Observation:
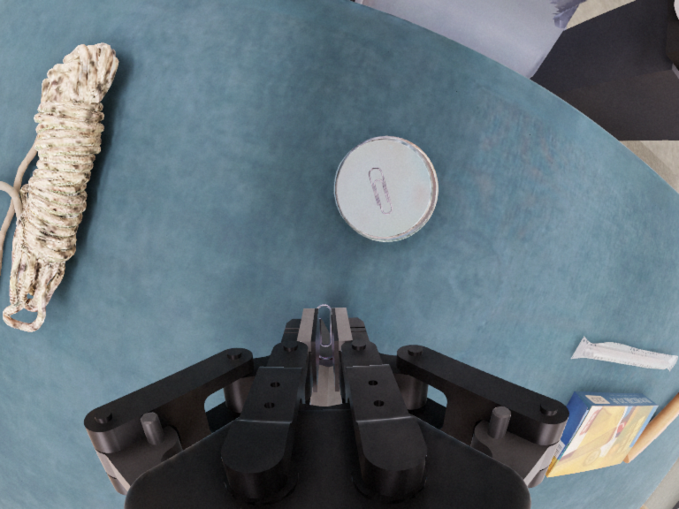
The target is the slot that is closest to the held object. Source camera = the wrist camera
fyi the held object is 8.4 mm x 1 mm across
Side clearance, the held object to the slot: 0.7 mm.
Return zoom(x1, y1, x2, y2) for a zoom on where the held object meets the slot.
zoom(280, 300, 380, 400)
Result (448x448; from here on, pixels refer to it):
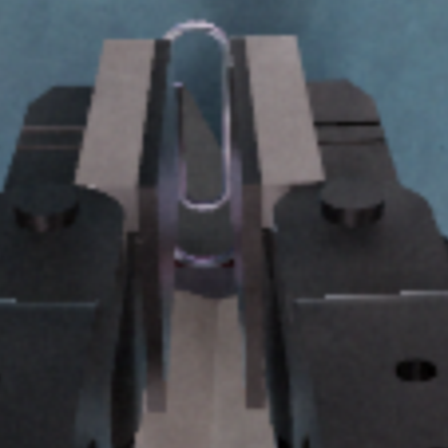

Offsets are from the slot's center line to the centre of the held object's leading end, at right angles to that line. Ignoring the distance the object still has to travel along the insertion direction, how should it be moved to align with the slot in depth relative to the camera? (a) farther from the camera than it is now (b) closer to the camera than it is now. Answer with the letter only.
a

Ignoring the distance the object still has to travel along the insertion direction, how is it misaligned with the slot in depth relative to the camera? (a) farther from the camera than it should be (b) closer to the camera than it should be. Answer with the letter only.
b

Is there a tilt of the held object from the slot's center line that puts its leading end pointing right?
Yes

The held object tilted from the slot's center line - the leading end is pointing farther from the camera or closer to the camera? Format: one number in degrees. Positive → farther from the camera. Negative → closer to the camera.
-1

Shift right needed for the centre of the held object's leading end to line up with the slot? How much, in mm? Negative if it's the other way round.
0.5

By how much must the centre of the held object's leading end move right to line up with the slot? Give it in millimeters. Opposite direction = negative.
0.5

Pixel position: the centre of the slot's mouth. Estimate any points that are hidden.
[211, 261]

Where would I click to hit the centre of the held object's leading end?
[206, 267]

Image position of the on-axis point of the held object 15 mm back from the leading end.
[202, 143]

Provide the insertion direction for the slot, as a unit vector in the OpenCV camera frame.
[-0.06, 0.97, 0.22]

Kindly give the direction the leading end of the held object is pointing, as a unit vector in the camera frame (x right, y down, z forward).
[0.02, 0.98, 0.20]

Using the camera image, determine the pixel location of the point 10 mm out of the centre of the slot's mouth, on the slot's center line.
[215, 180]

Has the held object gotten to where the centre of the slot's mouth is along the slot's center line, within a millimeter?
Yes

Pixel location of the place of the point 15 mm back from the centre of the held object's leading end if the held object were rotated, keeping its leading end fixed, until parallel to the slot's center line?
[212, 144]

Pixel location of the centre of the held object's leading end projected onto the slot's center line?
[211, 260]

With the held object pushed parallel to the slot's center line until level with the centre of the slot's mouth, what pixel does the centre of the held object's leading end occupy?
[206, 267]

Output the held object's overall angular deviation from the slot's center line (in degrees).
4
